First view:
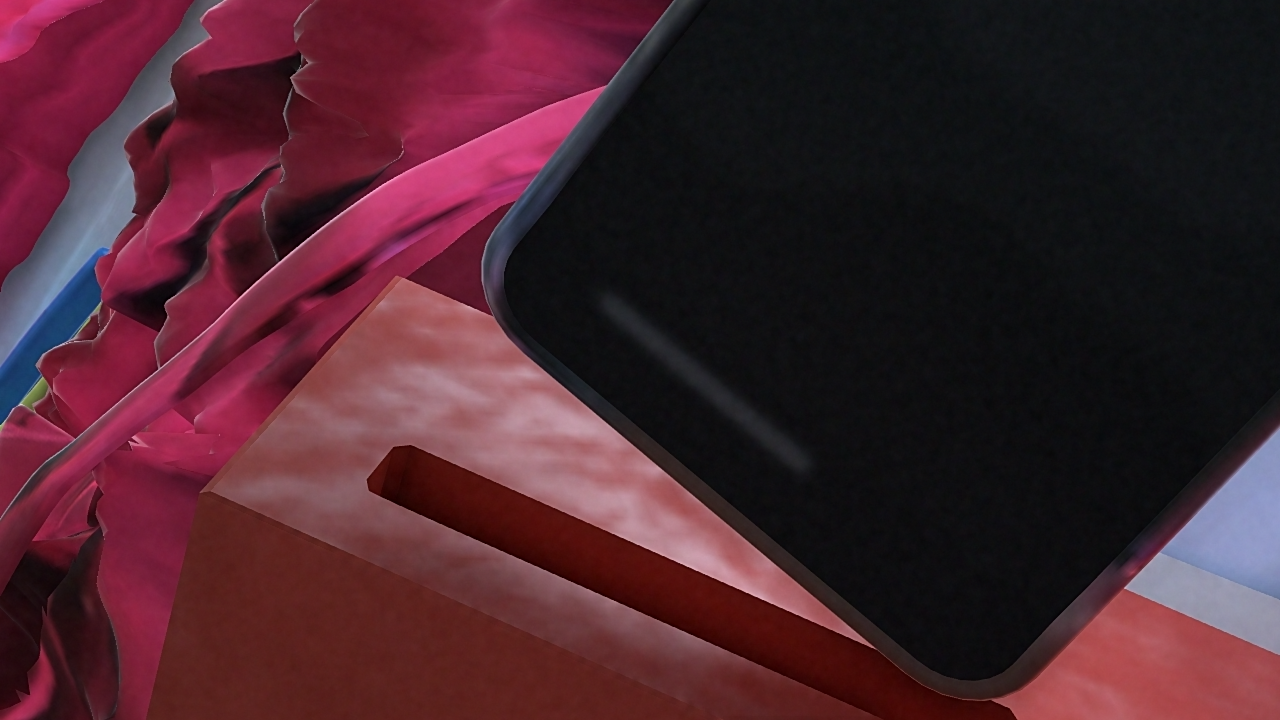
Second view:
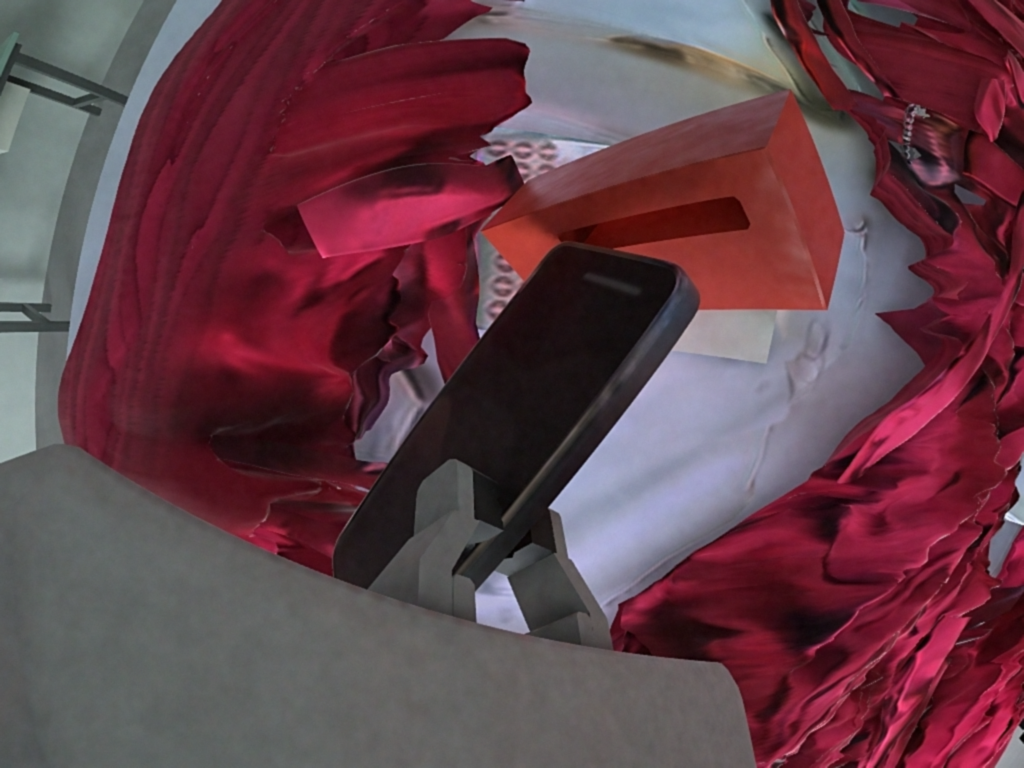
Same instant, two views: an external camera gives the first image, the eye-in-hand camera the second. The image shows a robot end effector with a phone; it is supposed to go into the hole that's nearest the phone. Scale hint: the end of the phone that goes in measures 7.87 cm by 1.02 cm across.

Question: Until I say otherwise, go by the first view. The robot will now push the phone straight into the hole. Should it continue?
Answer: Not yet. Swing the phone's tail end 20 degrees left and 7 degrees toward the camera, pivoting on its leading end. Then guide it straight in.
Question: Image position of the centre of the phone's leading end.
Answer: (721, 504)
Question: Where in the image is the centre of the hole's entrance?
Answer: (690, 600)
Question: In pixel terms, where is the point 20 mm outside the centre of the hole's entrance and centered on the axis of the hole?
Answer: (737, 465)
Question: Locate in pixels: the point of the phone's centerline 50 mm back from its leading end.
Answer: (1000, 189)
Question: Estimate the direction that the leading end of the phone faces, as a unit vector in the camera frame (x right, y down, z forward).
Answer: [-0.59, 0.69, 0.42]
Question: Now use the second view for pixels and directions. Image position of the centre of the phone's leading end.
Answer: (621, 256)
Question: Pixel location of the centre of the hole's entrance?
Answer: (639, 229)
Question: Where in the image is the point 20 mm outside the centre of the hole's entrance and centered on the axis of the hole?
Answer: (613, 267)
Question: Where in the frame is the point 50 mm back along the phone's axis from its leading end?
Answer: (527, 380)
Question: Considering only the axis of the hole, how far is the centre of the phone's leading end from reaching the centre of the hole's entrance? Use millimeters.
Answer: 14.4 mm
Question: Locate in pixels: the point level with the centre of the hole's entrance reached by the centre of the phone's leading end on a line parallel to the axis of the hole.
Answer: (640, 229)
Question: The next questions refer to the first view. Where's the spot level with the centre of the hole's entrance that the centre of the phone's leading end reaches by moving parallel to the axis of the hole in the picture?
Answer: (688, 600)
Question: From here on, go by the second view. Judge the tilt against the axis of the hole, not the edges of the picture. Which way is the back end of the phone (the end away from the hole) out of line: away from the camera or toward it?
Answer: Away from the camera
